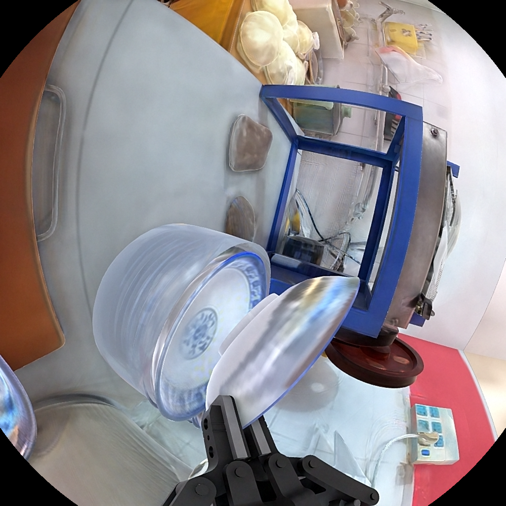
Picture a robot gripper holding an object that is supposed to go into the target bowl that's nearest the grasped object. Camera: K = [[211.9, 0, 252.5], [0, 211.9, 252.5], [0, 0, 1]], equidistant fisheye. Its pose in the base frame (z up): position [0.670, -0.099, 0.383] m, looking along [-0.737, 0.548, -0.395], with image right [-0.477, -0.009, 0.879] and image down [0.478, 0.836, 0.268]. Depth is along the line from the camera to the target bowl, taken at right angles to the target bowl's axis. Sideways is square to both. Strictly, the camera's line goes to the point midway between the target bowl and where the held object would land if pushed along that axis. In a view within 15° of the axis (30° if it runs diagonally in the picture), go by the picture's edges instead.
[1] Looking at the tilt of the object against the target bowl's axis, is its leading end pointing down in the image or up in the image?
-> up

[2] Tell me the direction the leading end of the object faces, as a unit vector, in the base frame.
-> [-0.20, -0.28, -0.94]

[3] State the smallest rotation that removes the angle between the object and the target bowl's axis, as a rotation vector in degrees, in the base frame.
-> [17, -11, 0]

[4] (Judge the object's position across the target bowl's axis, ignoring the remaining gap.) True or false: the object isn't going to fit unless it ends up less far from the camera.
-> False

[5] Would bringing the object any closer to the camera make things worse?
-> Yes

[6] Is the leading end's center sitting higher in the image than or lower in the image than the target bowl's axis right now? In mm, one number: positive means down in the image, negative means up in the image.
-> -25

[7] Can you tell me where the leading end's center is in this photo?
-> [248, 324]

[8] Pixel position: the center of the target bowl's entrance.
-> [225, 343]

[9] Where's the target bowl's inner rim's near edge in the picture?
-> [177, 326]

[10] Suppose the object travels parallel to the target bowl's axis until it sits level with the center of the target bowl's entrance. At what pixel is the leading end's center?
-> [231, 316]
